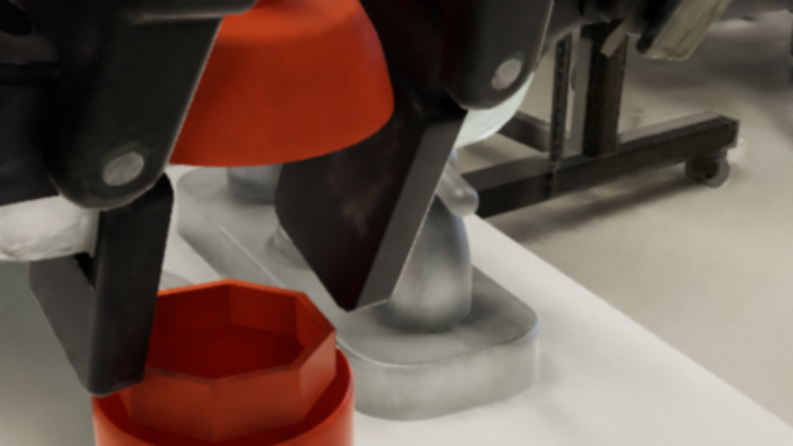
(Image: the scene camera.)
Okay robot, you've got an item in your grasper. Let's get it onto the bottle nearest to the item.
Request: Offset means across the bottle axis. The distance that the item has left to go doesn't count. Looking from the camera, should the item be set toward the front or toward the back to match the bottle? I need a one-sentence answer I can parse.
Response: It should be set toward the back.

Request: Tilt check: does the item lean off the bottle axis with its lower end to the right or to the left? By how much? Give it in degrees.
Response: 1° right
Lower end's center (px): (242, 111)
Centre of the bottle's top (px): (220, 328)
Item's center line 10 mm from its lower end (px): (237, 26)
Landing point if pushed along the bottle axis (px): (250, 341)
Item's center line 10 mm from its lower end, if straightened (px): (239, 26)
